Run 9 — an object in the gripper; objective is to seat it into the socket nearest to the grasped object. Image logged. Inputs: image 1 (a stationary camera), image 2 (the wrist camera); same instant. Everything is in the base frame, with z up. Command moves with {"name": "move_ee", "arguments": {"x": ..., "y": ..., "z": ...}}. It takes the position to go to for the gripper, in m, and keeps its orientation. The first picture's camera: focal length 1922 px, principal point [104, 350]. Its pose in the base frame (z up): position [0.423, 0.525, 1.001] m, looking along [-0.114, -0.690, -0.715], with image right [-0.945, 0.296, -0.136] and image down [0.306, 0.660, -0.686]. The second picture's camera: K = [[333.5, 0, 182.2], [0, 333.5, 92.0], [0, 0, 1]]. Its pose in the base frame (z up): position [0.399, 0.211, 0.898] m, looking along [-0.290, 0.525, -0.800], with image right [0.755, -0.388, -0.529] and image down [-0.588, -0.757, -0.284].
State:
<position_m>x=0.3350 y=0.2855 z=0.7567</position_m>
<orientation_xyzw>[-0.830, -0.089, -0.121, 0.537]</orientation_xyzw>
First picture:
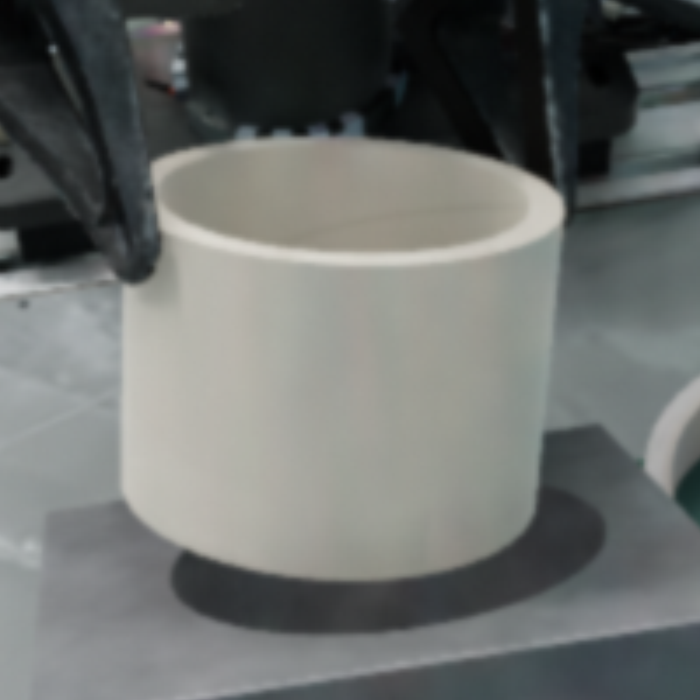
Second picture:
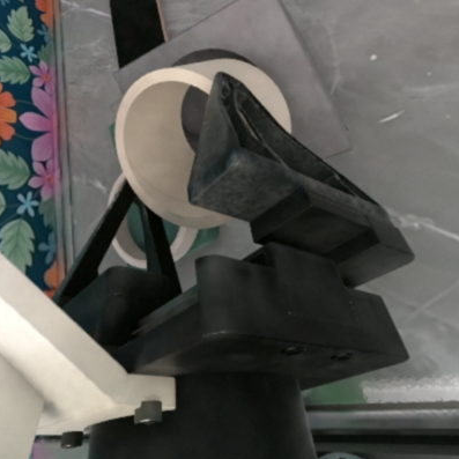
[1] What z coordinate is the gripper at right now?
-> 0.7567 m
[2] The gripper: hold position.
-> {"name": "move_ee", "arguments": {"x": 0.3350, "y": 0.2855, "z": 0.7567}}
